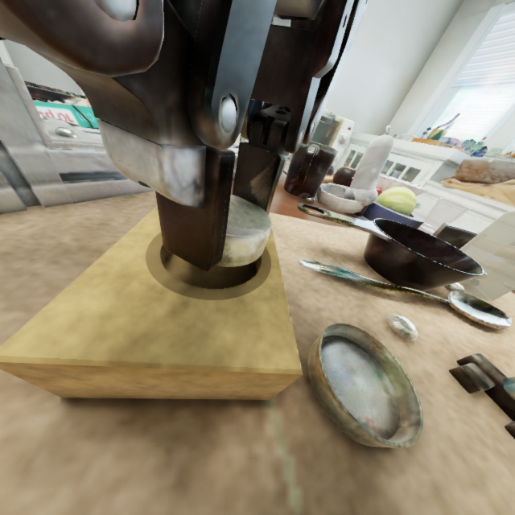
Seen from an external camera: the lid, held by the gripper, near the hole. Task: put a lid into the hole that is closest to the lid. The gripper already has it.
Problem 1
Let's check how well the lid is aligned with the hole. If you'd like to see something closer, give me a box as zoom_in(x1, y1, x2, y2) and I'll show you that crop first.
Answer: zoom_in(100, 160, 330, 390)
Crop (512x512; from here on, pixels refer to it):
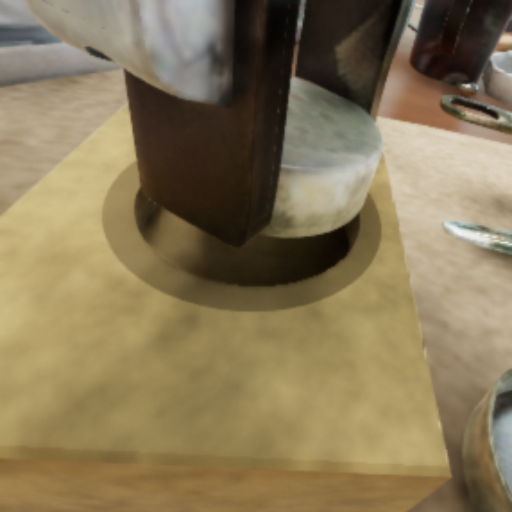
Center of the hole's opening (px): (257, 200)
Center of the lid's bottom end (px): (276, 176)
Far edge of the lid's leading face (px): (281, 133)
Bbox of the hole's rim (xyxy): [134, 144, 359, 285]
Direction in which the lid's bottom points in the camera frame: [-0.26, 0.76, 0.60]
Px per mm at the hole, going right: 4.8
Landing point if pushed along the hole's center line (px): (275, 187)
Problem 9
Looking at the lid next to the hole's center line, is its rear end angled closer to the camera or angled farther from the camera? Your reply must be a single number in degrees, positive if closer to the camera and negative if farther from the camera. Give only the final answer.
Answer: -0.4
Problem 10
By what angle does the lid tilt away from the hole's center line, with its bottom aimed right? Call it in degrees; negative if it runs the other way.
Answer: -1.1
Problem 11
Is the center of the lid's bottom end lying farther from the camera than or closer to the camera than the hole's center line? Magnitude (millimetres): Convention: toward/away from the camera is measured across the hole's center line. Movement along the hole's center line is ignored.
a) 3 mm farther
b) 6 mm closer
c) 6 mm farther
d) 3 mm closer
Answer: c
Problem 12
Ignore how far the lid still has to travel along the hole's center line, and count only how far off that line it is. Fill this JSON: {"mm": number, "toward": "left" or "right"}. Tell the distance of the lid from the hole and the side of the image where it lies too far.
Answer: {"mm": 4, "toward": "right"}
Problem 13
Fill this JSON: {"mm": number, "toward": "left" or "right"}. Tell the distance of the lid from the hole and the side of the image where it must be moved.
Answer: {"mm": 4, "toward": "left"}
